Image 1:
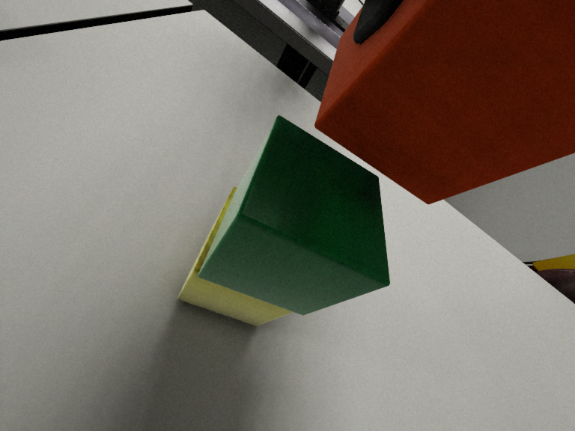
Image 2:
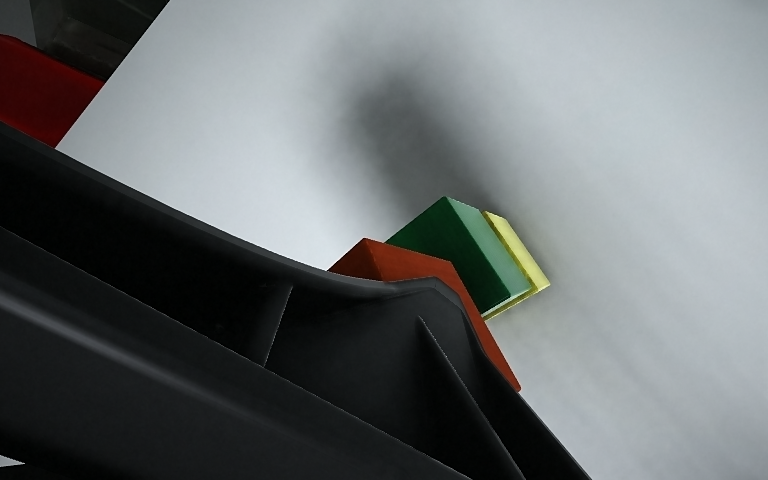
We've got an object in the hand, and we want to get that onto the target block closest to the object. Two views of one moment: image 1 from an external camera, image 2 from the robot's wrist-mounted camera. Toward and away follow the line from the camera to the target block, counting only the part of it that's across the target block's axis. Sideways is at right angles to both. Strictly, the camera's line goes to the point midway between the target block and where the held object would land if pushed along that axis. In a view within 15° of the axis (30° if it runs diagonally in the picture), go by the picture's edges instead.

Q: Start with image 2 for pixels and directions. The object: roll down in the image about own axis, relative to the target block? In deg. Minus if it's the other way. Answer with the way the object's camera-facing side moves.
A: -1
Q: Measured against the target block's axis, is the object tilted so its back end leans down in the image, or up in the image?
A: up
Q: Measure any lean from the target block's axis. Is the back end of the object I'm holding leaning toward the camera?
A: No.
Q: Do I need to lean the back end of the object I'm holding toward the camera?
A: Yes.
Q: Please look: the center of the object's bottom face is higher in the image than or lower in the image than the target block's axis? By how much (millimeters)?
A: lower, 29.2 mm
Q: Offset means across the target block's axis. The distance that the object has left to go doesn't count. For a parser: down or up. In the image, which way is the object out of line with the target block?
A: down
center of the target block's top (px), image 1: (329, 190)
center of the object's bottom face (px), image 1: (381, 119)
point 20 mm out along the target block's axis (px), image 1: (373, 148)
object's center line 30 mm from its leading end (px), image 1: (475, 44)
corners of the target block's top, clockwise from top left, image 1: (278, 112), (380, 176), (392, 287), (236, 215)
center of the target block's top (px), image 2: (428, 275)
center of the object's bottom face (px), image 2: (430, 352)
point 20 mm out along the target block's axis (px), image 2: (408, 277)
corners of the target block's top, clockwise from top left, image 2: (361, 258), (444, 193), (512, 296), (413, 354)
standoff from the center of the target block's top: 17.9 mm
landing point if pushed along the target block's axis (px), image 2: (447, 342)
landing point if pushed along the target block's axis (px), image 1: (349, 152)
